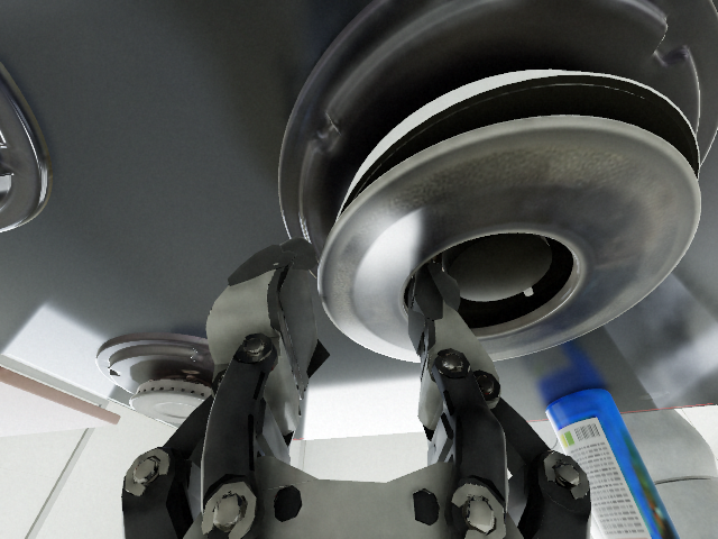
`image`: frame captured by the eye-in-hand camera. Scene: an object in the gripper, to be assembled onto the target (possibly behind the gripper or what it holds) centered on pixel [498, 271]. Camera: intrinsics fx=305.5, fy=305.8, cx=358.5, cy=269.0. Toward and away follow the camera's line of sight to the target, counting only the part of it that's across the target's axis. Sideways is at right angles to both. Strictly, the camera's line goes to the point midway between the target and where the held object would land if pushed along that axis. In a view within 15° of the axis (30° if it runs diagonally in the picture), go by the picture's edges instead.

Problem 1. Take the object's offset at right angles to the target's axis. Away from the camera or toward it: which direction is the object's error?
Away from the camera.

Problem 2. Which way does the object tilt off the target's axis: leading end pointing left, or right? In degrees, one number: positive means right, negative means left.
1
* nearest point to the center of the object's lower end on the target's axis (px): x=499, y=275

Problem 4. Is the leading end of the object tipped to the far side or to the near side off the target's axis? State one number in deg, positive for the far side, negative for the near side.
-1

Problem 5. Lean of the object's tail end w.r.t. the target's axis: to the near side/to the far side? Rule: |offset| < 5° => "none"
none
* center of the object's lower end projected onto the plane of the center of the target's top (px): x=481, y=282
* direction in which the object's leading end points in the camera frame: [0.00, -0.74, 0.67]
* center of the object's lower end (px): x=483, y=286
